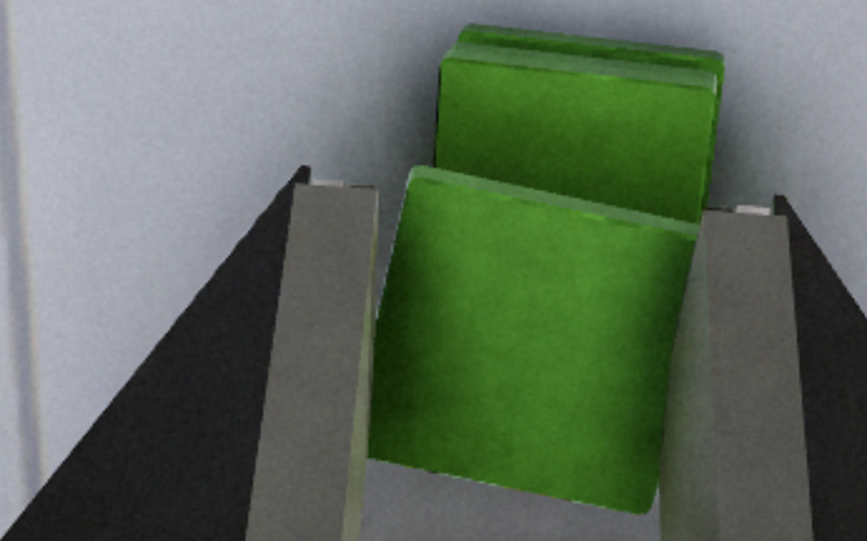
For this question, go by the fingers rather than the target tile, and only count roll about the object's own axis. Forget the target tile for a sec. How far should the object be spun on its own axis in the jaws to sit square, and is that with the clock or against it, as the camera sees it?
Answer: 8.8 degrees against the clock

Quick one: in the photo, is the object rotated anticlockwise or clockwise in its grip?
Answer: It's rotated clockwise in its grip.

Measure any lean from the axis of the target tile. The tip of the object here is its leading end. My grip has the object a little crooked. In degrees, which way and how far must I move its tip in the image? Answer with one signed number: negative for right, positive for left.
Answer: -7.6°

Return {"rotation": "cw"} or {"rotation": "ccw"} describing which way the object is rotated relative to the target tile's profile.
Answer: {"rotation": "cw"}

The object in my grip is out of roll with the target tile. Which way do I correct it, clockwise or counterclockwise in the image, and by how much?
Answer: Counterclockwise, by 8.8°.
